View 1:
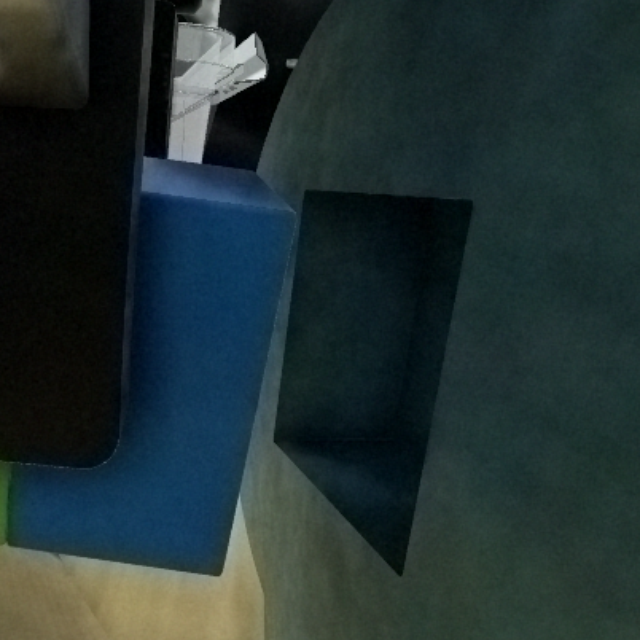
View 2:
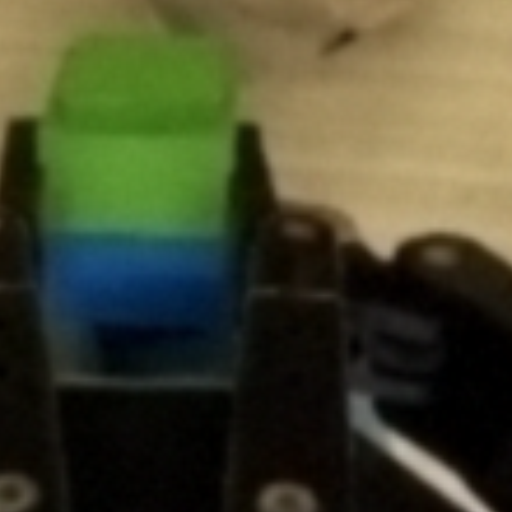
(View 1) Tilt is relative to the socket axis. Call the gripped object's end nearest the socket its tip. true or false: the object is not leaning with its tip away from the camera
true

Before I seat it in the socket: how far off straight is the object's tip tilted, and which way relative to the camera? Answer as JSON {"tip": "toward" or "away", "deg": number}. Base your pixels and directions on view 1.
{"tip": "toward", "deg": 11}

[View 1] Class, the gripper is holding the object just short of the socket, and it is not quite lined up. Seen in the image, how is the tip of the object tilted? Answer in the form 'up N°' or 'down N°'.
down 7°

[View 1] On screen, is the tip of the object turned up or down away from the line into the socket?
down

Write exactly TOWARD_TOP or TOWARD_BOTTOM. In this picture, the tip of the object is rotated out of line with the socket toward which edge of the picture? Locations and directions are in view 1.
TOWARD_BOTTOM
